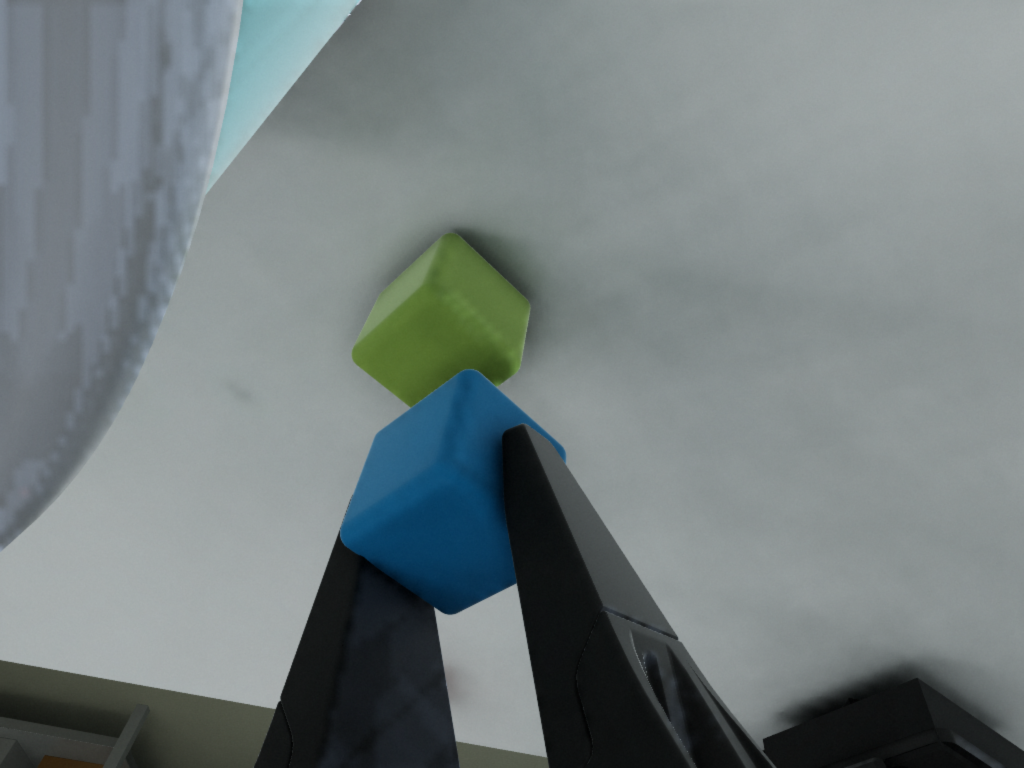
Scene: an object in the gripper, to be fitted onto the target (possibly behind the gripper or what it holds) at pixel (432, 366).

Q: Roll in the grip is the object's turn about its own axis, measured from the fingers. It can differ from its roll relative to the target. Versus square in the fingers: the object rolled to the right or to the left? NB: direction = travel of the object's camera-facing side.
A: left

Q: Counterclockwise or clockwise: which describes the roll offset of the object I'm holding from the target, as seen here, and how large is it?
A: Clockwise, 2°.

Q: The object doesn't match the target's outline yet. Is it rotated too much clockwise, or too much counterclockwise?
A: It's rotated too much clockwise.

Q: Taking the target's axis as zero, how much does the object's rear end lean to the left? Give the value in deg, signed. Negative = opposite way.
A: -1

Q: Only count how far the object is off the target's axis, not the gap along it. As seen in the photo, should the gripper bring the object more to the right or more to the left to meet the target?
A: It should bring it more to the left.

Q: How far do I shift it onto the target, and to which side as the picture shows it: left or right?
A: 10.8 mm to the left

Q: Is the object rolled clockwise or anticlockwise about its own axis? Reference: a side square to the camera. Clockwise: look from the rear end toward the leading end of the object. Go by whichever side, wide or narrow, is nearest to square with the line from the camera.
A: clockwise
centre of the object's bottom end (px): (471,439)
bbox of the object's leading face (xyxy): [373, 358, 570, 507]
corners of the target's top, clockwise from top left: (346,361), (427,289), (521,371), (437,433)
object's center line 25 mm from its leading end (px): (448,547)
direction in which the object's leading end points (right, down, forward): [0.10, -0.61, 0.79]
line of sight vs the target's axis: 38 degrees
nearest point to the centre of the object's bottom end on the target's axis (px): (412,426)
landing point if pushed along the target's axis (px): (485,378)
